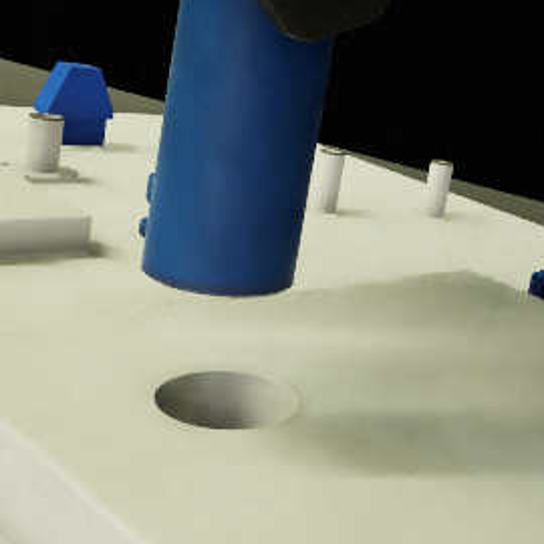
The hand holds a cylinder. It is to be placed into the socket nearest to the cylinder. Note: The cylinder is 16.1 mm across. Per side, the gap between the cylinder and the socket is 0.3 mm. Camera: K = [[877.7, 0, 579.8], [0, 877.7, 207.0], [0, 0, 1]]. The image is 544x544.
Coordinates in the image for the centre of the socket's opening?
(227, 397)

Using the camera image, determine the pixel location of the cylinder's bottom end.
(218, 277)

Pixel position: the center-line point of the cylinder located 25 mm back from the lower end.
(253, 59)

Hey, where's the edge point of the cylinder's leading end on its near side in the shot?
(214, 297)

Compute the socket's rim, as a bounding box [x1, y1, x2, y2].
[155, 370, 296, 428]

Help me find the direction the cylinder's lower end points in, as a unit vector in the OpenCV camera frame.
[-0.20, 0.97, 0.12]

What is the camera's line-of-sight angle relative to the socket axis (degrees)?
65°

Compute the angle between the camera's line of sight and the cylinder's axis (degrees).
75°

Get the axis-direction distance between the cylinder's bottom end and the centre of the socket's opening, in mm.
18.7 mm

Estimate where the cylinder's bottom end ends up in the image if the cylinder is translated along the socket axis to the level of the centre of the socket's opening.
(196, 428)

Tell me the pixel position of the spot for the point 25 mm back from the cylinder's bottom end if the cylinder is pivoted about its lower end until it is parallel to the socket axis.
(251, 59)

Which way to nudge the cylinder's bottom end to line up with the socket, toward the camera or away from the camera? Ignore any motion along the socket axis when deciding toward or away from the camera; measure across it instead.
Away

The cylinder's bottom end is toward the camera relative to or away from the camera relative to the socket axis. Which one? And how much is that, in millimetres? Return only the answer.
Toward, 8.8 mm

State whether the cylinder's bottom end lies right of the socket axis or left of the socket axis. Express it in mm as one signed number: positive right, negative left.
-3.0

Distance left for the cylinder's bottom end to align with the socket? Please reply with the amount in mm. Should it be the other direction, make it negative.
-3.0

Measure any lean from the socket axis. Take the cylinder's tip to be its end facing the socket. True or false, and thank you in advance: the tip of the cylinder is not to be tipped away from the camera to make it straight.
False

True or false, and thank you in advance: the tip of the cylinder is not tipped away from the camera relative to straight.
True

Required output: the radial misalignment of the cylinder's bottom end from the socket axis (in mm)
9.3 mm
